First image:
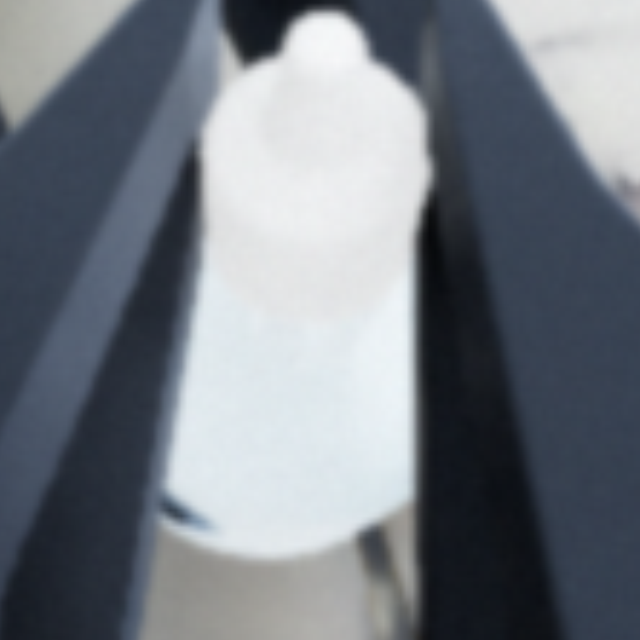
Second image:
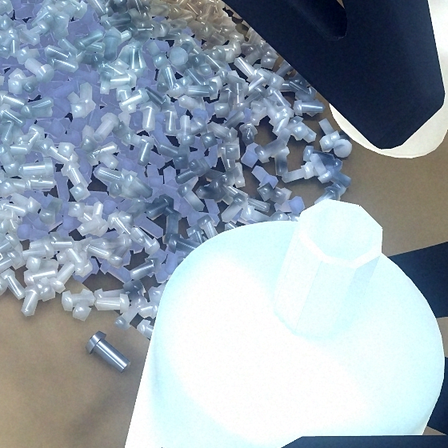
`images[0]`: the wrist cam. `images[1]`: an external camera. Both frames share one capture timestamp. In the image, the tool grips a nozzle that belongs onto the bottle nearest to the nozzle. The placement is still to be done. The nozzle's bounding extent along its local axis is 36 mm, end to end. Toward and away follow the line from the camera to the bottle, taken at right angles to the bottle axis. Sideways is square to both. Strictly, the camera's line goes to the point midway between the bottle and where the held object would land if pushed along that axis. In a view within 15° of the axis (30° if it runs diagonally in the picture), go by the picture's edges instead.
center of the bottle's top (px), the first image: (328, 270)
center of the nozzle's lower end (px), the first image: (311, 228)
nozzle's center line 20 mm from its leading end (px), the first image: (310, 135)
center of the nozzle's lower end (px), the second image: (387, 113)
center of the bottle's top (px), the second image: (340, 233)
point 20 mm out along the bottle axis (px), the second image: (374, 143)
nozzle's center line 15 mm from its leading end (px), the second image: (424, 36)
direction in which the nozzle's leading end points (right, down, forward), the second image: [-0.22, 0.64, 0.74]
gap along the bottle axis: 21.5 mm
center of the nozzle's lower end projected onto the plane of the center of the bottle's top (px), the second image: (351, 209)
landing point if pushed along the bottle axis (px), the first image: (287, 299)
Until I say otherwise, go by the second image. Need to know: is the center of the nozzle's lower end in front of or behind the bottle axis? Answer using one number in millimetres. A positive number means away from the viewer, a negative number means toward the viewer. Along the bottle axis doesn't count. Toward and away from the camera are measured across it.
5.0
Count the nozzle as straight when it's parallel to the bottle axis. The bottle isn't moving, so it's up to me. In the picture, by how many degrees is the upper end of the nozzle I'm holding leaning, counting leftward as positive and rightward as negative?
-4°
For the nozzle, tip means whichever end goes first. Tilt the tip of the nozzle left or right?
Right
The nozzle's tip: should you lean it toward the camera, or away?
away
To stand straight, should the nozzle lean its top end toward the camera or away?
toward
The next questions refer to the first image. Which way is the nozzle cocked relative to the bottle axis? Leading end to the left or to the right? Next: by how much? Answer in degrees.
6 degrees right
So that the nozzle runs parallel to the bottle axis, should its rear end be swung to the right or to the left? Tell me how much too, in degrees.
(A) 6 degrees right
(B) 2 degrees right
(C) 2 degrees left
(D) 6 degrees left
A
